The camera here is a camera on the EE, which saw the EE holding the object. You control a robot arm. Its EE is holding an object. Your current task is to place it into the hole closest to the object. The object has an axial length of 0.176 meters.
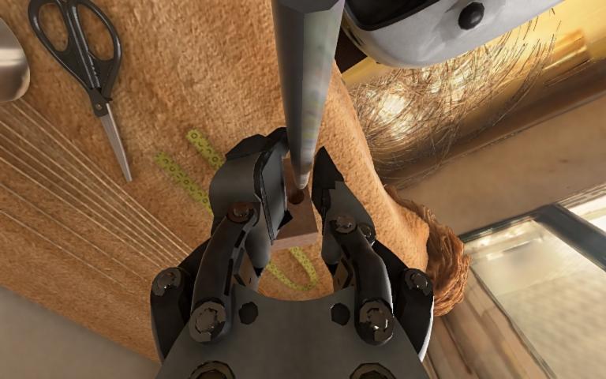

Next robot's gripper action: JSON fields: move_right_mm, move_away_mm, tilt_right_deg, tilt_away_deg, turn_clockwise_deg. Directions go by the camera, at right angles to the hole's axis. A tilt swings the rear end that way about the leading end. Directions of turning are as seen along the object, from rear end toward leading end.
{"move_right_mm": -5.1, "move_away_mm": -10.8, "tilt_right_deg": 0, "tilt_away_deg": 18, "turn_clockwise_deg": 0}
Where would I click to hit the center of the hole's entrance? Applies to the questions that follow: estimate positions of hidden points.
[295, 196]
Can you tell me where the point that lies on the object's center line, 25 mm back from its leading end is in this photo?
[301, 178]
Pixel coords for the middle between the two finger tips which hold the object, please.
[302, 158]
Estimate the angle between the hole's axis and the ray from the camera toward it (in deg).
24
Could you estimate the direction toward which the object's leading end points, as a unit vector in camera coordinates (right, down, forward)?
[-0.02, 0.13, 0.99]
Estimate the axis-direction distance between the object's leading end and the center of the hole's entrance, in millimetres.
4
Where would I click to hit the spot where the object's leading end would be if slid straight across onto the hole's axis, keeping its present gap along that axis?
[295, 194]
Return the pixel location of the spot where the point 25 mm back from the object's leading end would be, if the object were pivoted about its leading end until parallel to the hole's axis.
[300, 169]
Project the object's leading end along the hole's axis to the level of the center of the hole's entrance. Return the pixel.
[300, 185]
